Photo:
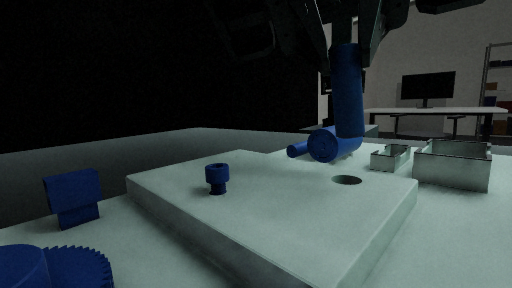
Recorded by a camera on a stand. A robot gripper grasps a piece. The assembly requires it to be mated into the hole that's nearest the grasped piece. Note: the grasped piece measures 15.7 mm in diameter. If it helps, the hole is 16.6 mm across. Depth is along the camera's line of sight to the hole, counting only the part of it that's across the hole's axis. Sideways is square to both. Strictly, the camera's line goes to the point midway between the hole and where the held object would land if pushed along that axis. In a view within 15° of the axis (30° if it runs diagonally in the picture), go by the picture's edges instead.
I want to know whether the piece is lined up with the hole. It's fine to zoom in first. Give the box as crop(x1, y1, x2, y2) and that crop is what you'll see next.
crop(240, 20, 460, 240)
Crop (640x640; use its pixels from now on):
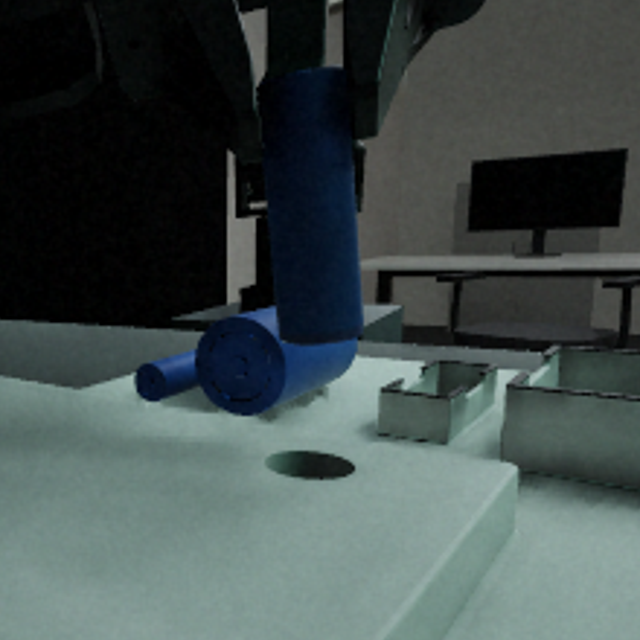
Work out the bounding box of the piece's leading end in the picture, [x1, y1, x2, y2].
[279, 327, 364, 345]
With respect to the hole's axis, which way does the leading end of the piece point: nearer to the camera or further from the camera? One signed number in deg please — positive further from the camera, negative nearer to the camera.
3
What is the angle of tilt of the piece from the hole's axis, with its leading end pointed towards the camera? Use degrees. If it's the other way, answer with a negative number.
-3
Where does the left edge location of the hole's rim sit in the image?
(263, 460)
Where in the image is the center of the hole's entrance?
(308, 463)
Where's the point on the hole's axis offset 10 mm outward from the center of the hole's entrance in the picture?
(309, 415)
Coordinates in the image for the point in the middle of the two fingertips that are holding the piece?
(313, 134)
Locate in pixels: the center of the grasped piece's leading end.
(320, 336)
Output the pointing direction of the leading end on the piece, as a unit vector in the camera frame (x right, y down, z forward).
[0.16, 0.97, 0.20]
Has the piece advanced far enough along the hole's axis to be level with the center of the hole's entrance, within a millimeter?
No
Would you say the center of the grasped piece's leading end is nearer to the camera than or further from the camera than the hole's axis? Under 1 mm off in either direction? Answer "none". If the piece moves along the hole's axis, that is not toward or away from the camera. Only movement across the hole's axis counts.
Further
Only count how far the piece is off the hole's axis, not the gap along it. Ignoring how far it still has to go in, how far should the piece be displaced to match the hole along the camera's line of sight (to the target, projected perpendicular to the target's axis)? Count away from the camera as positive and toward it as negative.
-6 mm
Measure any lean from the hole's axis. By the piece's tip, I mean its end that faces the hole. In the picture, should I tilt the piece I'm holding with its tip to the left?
Yes
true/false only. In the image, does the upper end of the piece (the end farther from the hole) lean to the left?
true
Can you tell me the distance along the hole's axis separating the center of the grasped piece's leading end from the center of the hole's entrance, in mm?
25
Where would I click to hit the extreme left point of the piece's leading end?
(279, 339)
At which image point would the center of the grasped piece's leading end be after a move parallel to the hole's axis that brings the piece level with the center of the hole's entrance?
(316, 455)
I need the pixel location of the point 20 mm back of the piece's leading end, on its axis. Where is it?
(312, 235)
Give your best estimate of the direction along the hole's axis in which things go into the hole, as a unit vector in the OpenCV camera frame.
[0.04, 0.98, 0.18]
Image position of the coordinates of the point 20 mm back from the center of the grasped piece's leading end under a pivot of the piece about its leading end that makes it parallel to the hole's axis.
(324, 233)
